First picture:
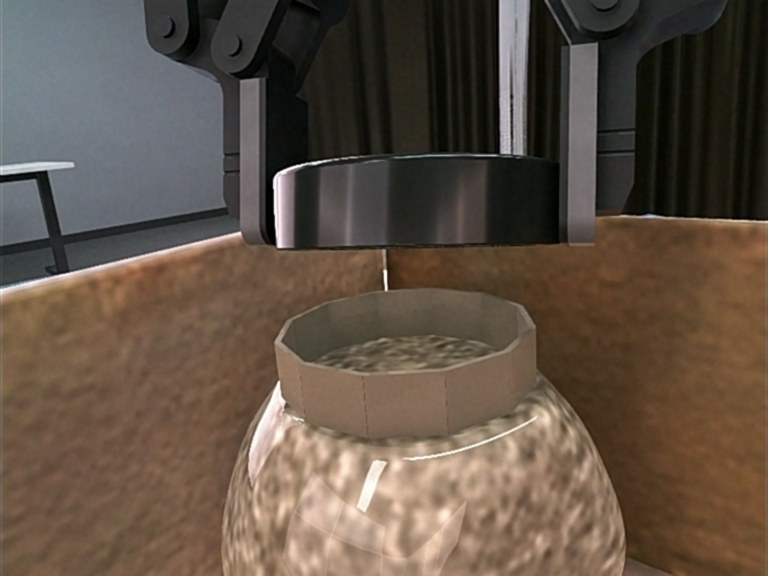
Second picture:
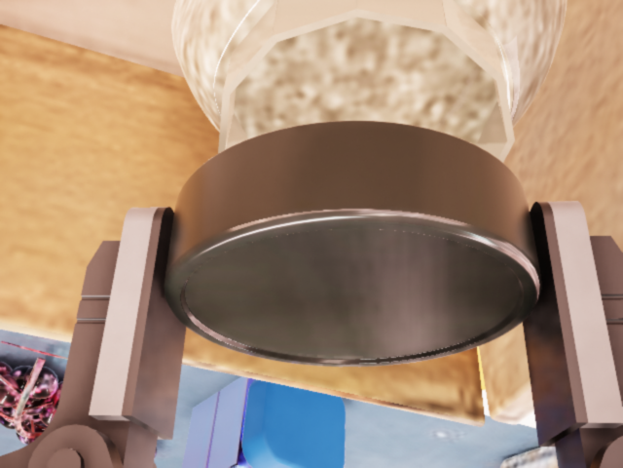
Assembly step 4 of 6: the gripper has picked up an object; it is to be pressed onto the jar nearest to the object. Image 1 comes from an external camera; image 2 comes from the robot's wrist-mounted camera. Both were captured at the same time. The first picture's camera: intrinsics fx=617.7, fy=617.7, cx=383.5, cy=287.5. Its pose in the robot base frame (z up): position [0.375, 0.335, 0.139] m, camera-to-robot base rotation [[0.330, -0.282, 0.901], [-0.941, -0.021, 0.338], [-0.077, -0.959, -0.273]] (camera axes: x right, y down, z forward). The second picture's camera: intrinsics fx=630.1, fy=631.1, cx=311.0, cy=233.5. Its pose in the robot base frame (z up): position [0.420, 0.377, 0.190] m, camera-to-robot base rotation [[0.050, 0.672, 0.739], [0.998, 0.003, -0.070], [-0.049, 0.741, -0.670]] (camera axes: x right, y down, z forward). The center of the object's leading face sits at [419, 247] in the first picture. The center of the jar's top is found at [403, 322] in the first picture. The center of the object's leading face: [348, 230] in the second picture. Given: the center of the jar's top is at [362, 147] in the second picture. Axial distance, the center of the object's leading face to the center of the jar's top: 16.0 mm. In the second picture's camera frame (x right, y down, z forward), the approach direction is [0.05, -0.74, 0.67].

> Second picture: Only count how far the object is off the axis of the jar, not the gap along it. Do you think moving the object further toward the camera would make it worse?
No
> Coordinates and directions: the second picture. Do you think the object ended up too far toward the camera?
No
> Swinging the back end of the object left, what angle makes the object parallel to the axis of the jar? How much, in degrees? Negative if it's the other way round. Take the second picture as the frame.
1
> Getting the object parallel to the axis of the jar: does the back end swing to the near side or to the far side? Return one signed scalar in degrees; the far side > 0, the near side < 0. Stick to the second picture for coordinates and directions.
-13
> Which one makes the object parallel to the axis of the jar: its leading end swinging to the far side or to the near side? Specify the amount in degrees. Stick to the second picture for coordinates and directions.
far side, 13°
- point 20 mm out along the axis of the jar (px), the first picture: [397, 237]
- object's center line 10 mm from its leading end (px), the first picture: [418, 204]
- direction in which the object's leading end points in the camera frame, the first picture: [0.02, 1.00, 0.06]
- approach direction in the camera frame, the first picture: [0.08, 0.96, 0.27]
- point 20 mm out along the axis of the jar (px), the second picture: [363, 220]
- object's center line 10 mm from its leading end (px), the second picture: [349, 277]
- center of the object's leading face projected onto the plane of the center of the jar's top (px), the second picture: [349, 173]
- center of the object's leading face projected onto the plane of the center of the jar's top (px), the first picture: [423, 313]
